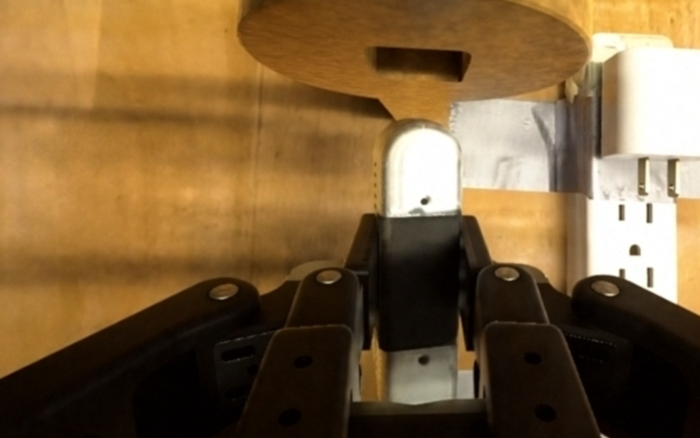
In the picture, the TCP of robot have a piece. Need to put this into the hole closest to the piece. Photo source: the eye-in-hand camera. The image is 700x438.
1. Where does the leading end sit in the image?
(416, 118)

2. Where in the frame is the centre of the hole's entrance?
(417, 66)

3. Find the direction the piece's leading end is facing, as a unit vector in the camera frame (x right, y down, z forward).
[0.01, -0.99, -0.11]

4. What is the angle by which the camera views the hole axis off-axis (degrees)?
73

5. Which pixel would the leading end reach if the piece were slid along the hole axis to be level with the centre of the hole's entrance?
(418, 72)

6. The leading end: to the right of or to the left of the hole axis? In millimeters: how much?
0.2 mm right

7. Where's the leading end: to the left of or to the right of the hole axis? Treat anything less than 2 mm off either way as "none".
none

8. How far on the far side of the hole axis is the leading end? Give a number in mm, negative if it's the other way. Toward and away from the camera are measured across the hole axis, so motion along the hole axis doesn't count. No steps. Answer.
5.3

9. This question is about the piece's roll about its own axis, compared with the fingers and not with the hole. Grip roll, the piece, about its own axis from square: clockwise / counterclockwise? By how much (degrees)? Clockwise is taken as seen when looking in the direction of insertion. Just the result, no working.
10 deg clockwise

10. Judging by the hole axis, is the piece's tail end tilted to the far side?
Yes

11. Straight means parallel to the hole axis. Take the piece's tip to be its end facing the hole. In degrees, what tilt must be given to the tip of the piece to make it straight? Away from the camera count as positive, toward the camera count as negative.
+11°

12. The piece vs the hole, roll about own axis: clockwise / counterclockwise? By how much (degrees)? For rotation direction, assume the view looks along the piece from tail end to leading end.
10 deg clockwise

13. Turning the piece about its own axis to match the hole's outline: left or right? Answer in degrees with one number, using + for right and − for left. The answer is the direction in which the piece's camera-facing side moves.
-10

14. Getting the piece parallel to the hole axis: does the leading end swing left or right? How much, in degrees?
2 deg right

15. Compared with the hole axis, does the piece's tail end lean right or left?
Right
